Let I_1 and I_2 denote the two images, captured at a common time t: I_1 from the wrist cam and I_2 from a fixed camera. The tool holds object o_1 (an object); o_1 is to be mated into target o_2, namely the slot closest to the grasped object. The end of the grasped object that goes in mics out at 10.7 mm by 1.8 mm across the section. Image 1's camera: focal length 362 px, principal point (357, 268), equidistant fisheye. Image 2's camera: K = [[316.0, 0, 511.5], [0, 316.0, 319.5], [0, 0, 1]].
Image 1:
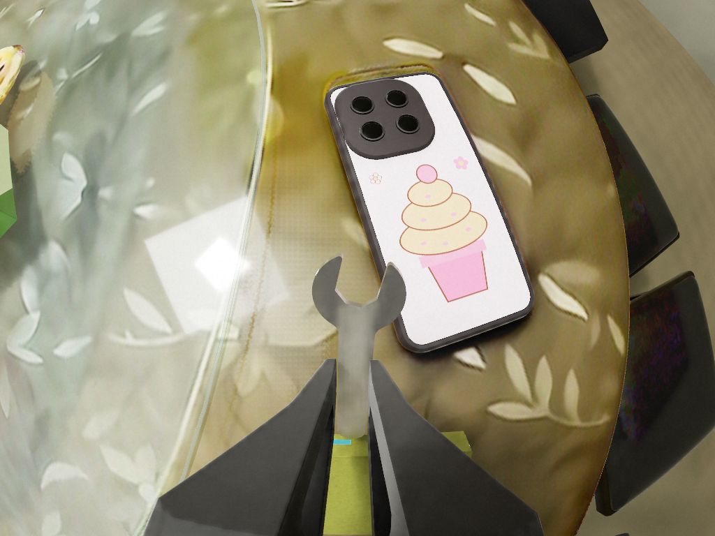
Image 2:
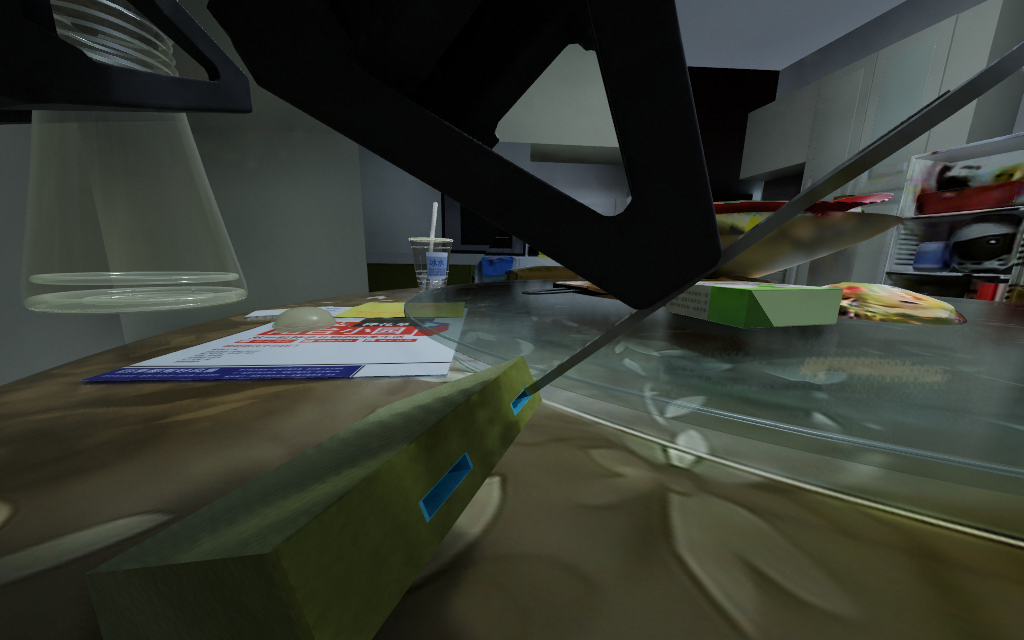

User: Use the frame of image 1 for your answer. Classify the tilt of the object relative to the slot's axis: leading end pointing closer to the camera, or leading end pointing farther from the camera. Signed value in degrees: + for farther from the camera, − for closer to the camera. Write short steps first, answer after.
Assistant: If it were straight, the object would be seen about 50° from end-on
It's seen about 34° from end-on
Its rear end leans 50 - 34 = 16° closer to the camera, so its leading end points farther from the camera
Answer: 16
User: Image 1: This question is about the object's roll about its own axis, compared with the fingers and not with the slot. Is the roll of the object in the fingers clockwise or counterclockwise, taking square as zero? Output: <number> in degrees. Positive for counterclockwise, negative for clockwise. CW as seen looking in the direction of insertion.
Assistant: -3
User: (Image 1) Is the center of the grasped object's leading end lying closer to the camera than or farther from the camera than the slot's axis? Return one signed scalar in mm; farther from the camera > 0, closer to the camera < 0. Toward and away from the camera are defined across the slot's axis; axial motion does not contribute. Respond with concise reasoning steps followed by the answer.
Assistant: Image 1: leading end at (350, 436), slot at (335, 441)
Image 2: leading end at (528, 390), slot at (522, 399)
Let g be the gap along the axis, d the offset away from image 1's camera, and s the offset to the right in image 1
s ≈ 6.2 mm
In image 1 it looks 2.0 mm out along the axis: 0.76 g + 0.65 d - 0.02 s = 2.0
In image 2 it looks -1.3 mm across the axis (down is positive): 0.96 d + 0.28 s = -1.3
Solving: g = 5.5 mm, d = -3.2 mm
Answer: -3.2
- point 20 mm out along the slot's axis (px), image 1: (335, 402)
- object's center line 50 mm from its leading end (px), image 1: (355, 341)
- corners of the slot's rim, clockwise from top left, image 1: (321, 439), (349, 440), (349, 444), (320, 443)
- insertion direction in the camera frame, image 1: [-0.03, 0.97, 0.23]
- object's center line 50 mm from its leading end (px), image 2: (754, 234)
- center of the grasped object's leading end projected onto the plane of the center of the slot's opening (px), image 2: (507, 397)
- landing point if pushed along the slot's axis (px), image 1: (350, 447)
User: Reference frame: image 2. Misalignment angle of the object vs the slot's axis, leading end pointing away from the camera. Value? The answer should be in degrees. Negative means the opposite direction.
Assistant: 5
